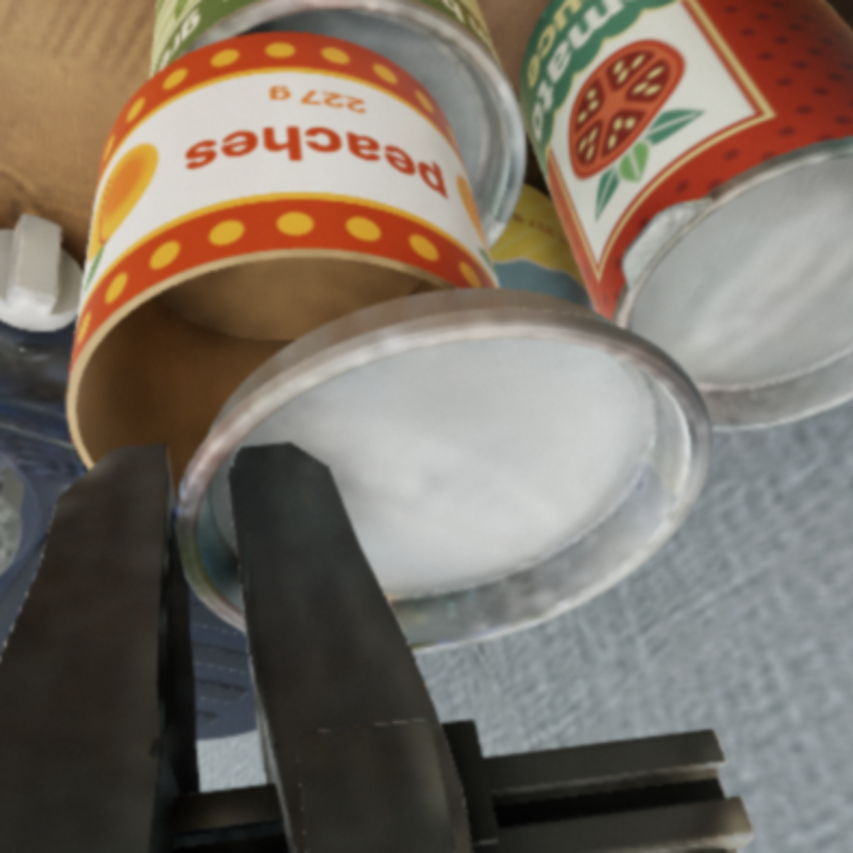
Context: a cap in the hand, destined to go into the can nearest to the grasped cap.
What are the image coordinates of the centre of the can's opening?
[300, 423]

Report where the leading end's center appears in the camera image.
[432, 465]

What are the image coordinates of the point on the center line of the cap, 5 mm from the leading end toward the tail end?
[441, 495]

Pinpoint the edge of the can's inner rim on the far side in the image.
[325, 543]

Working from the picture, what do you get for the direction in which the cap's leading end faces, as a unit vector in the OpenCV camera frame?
[-0.16, -0.74, 0.66]

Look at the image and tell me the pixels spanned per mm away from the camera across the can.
4.5

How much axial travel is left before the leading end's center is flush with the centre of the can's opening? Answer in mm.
15 mm

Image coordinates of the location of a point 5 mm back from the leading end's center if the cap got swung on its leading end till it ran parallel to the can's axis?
[438, 496]

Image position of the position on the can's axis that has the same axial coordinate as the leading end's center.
[307, 509]

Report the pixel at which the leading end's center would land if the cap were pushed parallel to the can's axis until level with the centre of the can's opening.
[416, 379]

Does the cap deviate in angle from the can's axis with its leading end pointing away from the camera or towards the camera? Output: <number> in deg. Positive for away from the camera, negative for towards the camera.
+1

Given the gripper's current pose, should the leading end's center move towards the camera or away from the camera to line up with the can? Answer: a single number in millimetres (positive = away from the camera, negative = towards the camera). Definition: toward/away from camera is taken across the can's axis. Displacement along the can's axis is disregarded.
+6

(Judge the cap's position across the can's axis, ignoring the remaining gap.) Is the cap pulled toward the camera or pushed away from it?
pulled

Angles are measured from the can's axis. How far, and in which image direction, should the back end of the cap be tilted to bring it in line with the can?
4° to the left

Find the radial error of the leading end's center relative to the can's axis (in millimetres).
18 mm
